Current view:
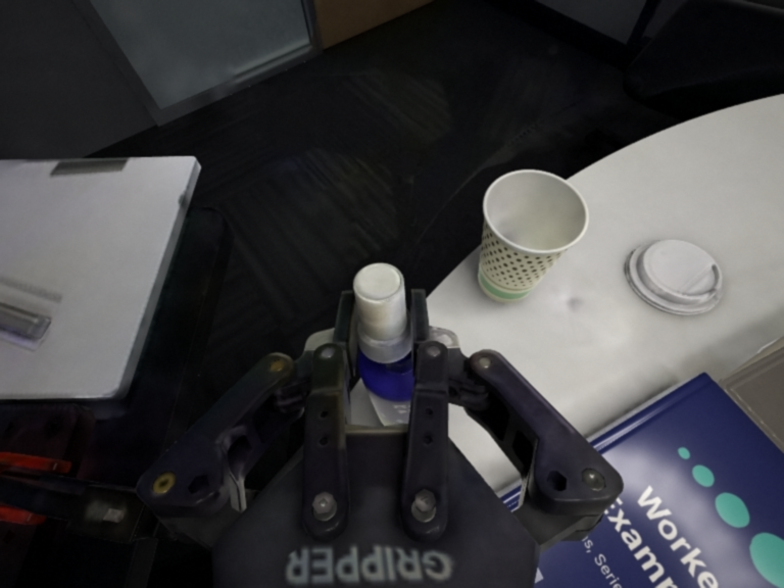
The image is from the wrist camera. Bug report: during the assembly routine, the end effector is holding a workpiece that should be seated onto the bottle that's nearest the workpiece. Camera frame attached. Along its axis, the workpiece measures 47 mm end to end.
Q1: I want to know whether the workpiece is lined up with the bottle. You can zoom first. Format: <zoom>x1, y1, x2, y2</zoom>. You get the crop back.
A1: <zoom>300, 240, 460, 400</zoom>
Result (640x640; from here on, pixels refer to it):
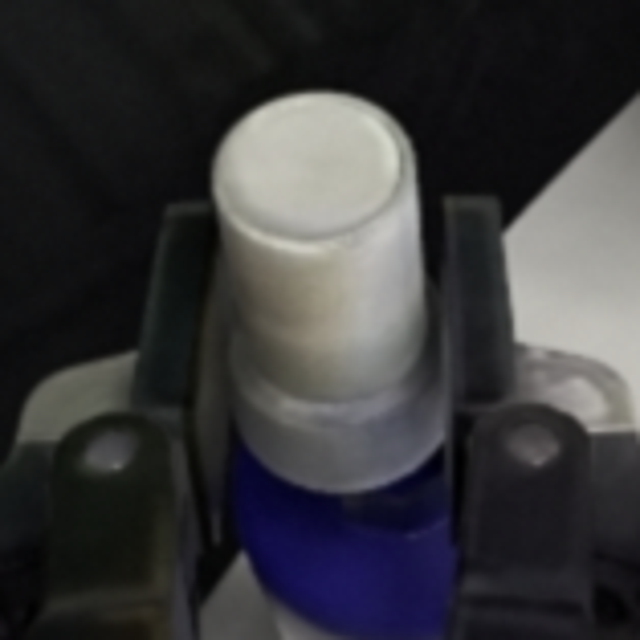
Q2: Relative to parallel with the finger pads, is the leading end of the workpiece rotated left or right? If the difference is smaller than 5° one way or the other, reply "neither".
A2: neither
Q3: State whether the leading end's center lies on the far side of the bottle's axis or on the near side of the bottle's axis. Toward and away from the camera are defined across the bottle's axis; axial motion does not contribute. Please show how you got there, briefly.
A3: Leading end at (344, 393), bottle at (388, 429)
Gap along the axis ≈ 21.6 mm
Pushed straight on, it lands at (354, 450)
Its miss has a component of 16.4 px to the near side
Scale that way ≈ 6.64 px/mm
Offset = 16.4 / 6.64 = 2.5 mm
Answer: near side
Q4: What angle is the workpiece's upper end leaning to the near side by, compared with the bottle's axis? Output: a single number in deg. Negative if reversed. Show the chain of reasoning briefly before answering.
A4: If it were straight, the workpiece would be seen about 23° from end-on
It's seen about 31° from end-on
Its upper end leans 31 - 23 = 8° to the far side, so its leading end points to the near side
Answer: -8
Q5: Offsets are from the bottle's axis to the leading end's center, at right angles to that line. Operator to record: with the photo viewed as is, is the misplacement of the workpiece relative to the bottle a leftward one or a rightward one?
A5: Leftward
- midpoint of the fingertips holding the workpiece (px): (336, 256)
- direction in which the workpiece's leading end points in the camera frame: [0.06, 0.60, 0.80]
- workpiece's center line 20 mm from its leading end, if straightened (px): (333, 328)
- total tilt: 8°
